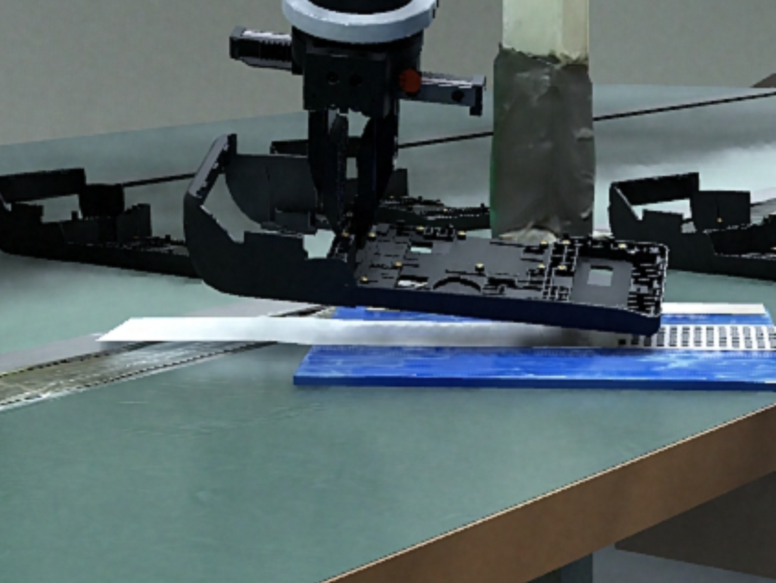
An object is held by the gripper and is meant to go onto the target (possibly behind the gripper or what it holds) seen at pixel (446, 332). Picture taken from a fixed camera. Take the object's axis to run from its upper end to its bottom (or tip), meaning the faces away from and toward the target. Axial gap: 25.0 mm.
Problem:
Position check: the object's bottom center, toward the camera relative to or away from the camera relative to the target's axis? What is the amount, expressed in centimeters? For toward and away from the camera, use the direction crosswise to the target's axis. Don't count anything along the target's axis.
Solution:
Can't tell exactly from this view: probably between 1.2 cm toward and 0.9 cm away. A closer look or another angle would help.
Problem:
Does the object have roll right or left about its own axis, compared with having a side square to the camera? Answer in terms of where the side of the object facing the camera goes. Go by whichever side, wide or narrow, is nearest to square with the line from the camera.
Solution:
Left
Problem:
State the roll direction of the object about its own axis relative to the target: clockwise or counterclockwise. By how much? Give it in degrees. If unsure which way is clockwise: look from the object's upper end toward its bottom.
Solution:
Clockwise, 1.0°
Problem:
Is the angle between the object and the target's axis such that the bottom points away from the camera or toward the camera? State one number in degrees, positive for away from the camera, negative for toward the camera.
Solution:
+18.4
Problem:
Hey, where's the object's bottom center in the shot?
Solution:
(446, 279)
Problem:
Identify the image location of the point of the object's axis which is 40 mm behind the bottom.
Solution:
(450, 199)
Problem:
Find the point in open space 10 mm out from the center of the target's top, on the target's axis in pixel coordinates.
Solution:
(446, 311)
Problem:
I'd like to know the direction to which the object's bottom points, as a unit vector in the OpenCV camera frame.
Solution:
[-0.02, 0.90, 0.44]
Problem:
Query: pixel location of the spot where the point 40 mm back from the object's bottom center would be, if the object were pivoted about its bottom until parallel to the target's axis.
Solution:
(445, 191)
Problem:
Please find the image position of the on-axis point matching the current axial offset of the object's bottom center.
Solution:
(446, 278)
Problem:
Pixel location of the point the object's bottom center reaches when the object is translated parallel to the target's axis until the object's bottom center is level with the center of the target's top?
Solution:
(446, 333)
